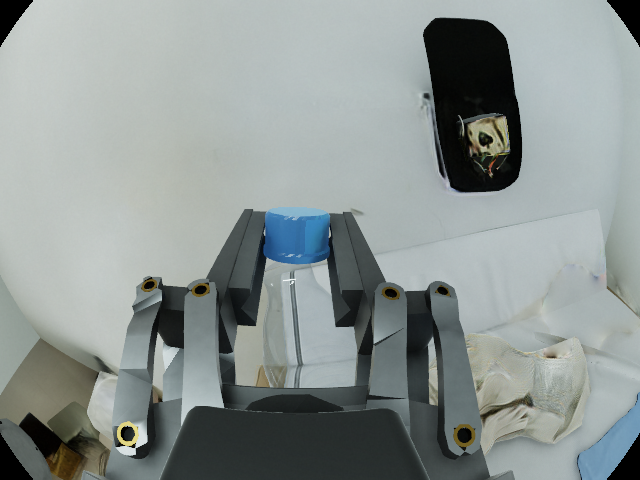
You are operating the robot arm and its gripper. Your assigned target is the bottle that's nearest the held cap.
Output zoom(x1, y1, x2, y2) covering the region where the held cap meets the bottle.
zoom(240, 180, 360, 300)
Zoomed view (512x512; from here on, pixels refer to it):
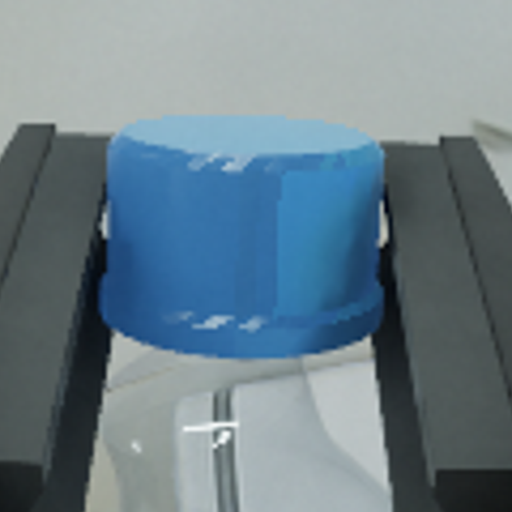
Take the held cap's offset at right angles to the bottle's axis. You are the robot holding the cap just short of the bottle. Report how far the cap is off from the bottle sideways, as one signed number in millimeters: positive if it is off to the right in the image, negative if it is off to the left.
+7.4 mm
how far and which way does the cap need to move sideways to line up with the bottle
7.4 mm left
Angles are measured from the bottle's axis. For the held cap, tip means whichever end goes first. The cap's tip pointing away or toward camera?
toward
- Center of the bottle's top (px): (198, 386)
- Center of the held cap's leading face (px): (241, 309)
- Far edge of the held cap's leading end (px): (220, 270)
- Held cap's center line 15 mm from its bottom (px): (245, 183)
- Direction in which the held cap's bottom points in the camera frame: [-0.05, 0.96, 0.26]
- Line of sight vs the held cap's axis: 71.6 degrees
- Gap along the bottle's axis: 0.0081 m
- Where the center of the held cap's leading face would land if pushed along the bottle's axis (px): (257, 367)
